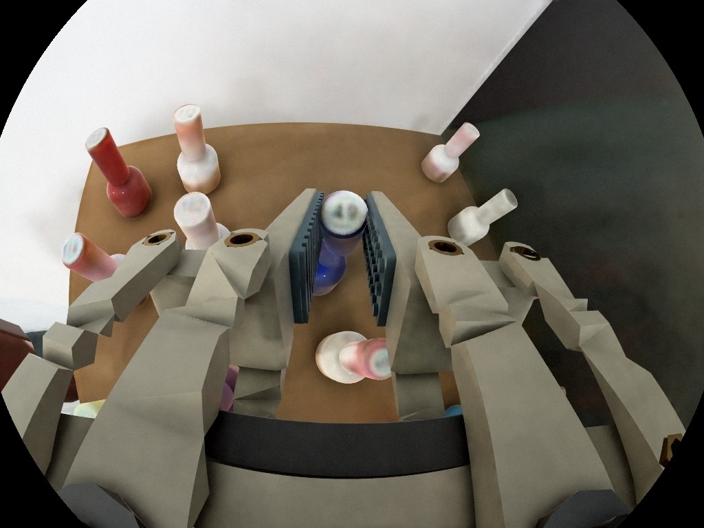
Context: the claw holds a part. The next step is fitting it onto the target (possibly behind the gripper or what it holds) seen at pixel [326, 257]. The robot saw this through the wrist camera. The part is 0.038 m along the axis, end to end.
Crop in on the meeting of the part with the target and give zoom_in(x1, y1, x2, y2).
zoom_in(300, 170, 430, 300)
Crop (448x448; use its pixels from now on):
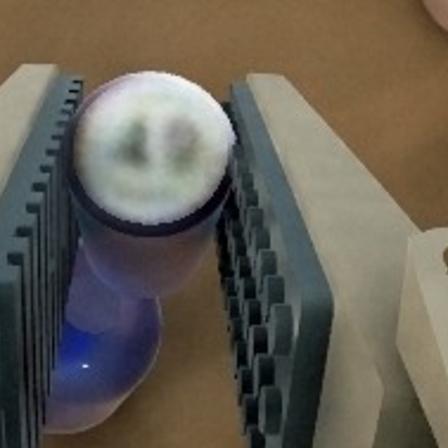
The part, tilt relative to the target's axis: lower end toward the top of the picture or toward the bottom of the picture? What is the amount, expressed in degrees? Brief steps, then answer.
Lower end at [144, 238]
30 mm back along its center line: [148, 172]
If it were straight, that would be at [222, 125]
The difference has a component of 51.6 px toward the bottom of the picture
At about 8.18 px/mm, that's 51.6 / 8.18 = 6.3 mm
Its back end leans asin(6.3 / 30) = 12° that way, so its lower end points toward the top of the picture
Answer: Up, 12°
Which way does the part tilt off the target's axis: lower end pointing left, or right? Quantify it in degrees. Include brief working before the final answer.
Lower end at [144, 238]
30 mm back along its center line: [148, 172]
If it were straight, that would be at [222, 125]
The difference has a component of 69.8 px left
At about 9.24 px/mm, that's 69.8 / 9.24 = 7.6 mm
Its back end leans asin(7.6 / 30) = 15° that way, so its lower end points right
Answer: Right, 15°
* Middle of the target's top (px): [91, 303]
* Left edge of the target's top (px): [35, 297]
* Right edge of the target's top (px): [145, 309]
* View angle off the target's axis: 24°
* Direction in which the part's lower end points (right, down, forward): [-0.05, 0.13, 0.99]
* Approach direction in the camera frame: [-0.31, 0.32, 0.90]
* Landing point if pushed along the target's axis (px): [101, 302]
